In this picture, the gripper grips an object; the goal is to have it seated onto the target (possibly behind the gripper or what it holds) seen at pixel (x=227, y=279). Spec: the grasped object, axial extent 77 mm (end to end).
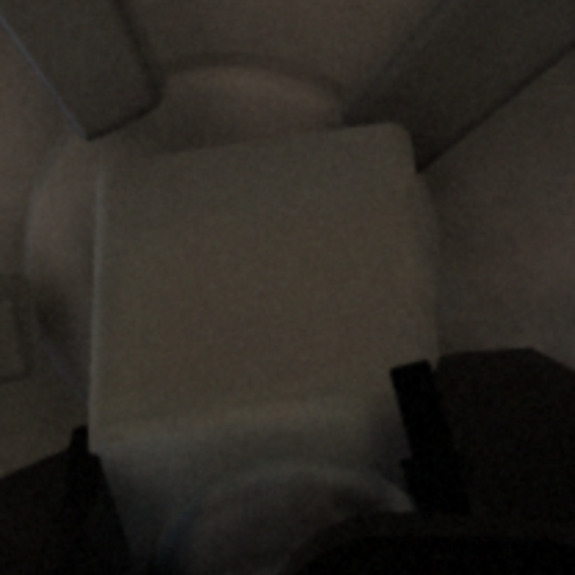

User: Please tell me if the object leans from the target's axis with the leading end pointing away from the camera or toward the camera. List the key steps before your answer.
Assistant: If it were straight, the object would be seen about 17° from end-on
It's seen about 25° from end-on
Its tail end leans 25 - 17 = 8° away from the camera, so its leading end points toward the camera
Final answer: toward

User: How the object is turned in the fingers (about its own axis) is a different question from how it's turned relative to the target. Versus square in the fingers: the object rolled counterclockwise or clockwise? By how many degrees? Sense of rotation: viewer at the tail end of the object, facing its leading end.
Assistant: 7° clockwise

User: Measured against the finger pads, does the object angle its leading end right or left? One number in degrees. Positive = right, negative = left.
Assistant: +1

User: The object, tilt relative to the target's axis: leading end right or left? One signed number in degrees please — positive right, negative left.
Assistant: -2

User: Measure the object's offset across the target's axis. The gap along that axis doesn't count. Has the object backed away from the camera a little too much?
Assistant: No

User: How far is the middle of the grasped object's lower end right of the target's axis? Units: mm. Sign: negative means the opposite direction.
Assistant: +5.1
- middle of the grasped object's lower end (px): (272, 281)
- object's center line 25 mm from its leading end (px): (278, 392)
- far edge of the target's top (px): (218, 424)
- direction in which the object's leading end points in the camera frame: [0.01, -0.37, 0.93]
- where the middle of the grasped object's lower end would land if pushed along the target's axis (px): (273, 249)
